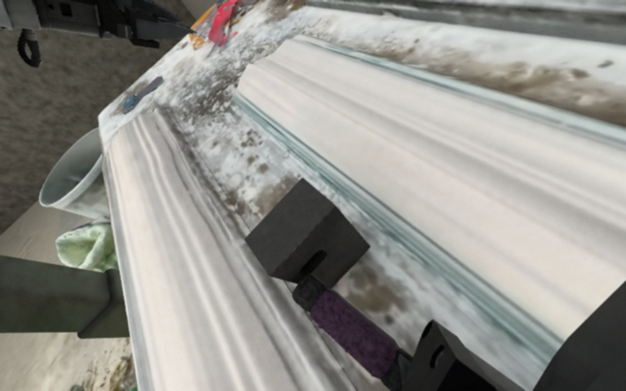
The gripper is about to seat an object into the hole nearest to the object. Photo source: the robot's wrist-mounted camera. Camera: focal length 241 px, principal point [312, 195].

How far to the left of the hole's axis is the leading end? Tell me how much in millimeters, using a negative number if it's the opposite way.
+13.8

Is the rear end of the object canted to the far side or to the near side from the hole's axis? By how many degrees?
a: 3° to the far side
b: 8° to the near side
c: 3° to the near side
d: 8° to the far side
d

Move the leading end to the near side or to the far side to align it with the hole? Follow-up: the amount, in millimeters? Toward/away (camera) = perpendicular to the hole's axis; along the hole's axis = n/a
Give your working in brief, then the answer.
Leading end at [299, 283], hole at [313, 263]
Gap along the axis ≈ 2.3 mm
Pushed straight in, it lands at [297, 280]
Its miss has a component of 2.1 px to the far side
Scale that way ≈ 0.71 px/mm
Offset = 2.1 / 0.71 = 3.0 mm
=> 3.0 mm to the near side

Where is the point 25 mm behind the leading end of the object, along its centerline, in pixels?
[332, 312]

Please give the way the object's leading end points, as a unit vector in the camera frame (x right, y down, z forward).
[-0.76, -0.49, 0.44]
